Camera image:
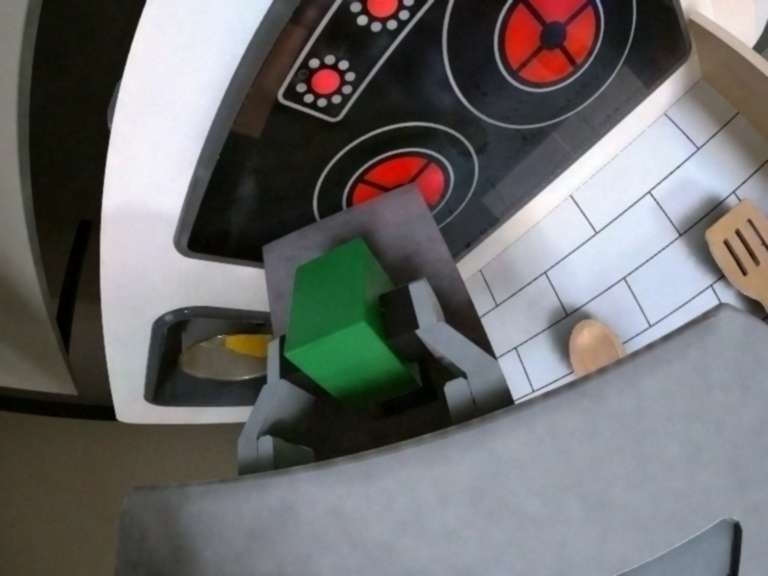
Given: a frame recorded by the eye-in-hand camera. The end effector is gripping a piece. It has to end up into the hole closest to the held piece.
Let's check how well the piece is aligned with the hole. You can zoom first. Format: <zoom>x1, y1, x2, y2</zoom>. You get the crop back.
<zoom>290, 240, 520, 470</zoom>
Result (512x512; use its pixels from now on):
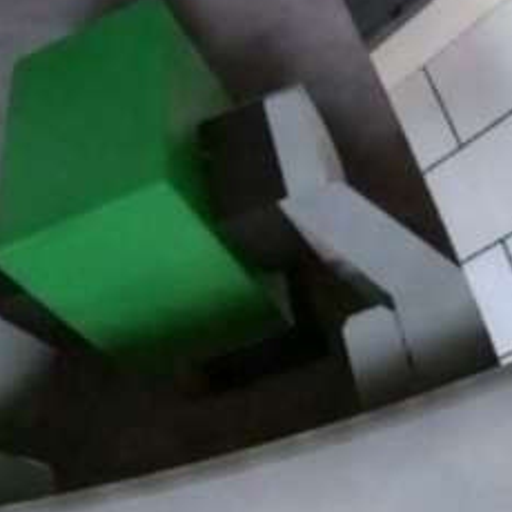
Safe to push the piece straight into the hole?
Not yet. Swing the piece's rear end 13° right and 18° down in the image, pivoting on its leading end. Twist it 4° counterclockwise, as seen from its rear end. Shift the piece 1 mm left. Then guide it straight in.
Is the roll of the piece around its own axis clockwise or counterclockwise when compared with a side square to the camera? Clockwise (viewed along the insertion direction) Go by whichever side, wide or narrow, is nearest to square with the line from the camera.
clockwise
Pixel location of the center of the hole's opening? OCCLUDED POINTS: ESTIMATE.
(225, 280)
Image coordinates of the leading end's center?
(204, 257)
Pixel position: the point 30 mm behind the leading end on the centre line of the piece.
(103, 143)
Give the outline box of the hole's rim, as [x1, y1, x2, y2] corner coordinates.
[132, 161, 330, 403]
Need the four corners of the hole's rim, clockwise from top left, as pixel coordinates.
(132, 210), (262, 161), (330, 355), (186, 403)
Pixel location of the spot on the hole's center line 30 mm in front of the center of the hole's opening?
(177, 235)
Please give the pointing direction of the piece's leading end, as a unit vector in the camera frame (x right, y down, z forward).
[0.46, 0.64, 0.62]
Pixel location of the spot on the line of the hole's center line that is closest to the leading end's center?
(200, 256)
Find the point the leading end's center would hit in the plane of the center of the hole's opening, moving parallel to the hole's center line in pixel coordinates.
(229, 280)
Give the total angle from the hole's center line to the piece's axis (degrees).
23°
